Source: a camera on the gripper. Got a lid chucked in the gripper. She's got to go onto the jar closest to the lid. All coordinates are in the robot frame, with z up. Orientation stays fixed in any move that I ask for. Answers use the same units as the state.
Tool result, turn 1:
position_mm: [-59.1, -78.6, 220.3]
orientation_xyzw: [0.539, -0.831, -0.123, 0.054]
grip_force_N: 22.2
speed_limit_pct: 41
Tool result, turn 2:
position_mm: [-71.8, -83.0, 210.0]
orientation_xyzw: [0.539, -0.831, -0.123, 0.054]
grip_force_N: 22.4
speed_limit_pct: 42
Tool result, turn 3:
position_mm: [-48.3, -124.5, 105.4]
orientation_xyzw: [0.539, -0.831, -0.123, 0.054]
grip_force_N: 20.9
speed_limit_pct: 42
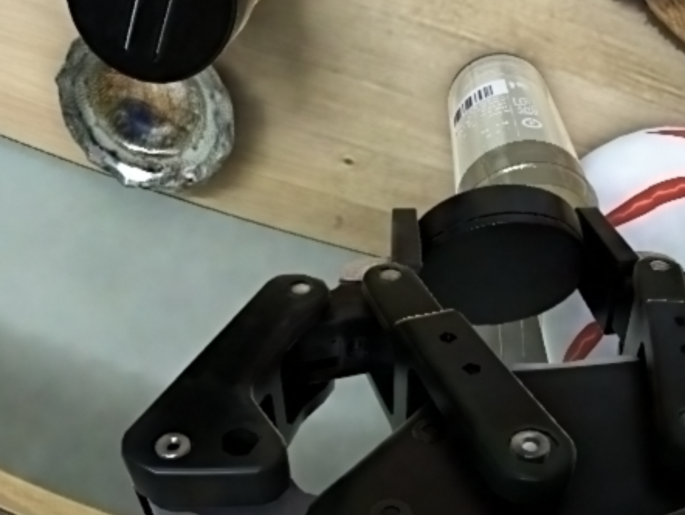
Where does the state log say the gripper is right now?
[-48.3, -124.5, 105.4]

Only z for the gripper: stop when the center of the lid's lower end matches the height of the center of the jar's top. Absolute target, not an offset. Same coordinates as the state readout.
[-48.3, -124.5, 93.4]

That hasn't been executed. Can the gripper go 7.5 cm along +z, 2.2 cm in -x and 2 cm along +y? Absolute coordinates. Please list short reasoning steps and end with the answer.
Now at [-48.3, -124.5, 105.4]
Move by [-22.0, 20.0, 75.0]
x: -48.3 - 22.0 = -70.3
y: -124.5 + 20.0 = -104.5
z: 105.4 + 75.0 = 180.4
Answer: [-70.3, -104.5, 180.4]

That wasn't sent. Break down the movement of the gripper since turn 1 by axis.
[10.8, -45.9, -114.9]
